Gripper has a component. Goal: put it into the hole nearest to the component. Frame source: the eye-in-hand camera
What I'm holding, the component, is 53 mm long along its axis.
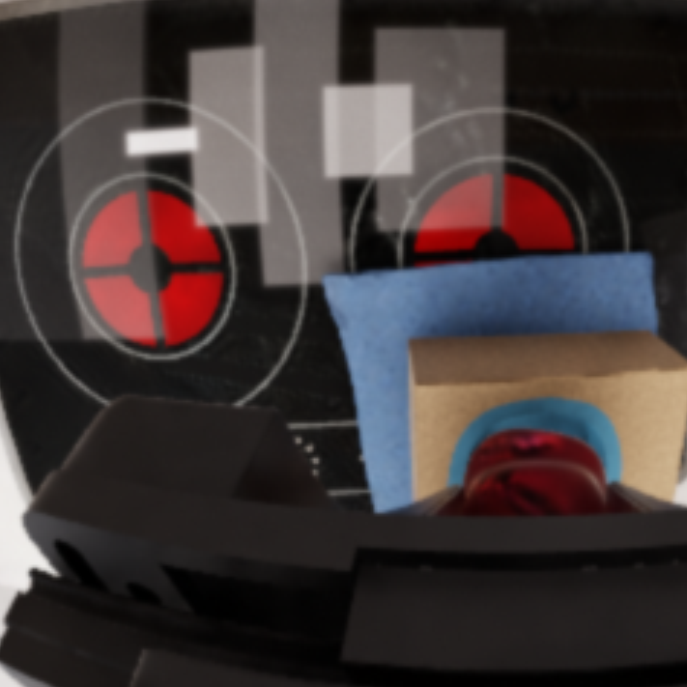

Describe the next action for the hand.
Tilt the component's rear end 14.5° to the right, pivoting on its leading end. Shift the component 1.2 mm to the right and 3.7 mm further from the camera. Then push it straight in.
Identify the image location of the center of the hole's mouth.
(536, 476)
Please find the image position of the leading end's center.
(533, 479)
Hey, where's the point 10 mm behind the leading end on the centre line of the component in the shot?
(533, 501)
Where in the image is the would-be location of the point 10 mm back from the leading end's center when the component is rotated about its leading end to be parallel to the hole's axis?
(541, 498)
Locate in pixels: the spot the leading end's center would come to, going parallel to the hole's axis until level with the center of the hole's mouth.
(528, 468)
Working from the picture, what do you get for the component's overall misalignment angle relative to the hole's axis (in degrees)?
14.6°
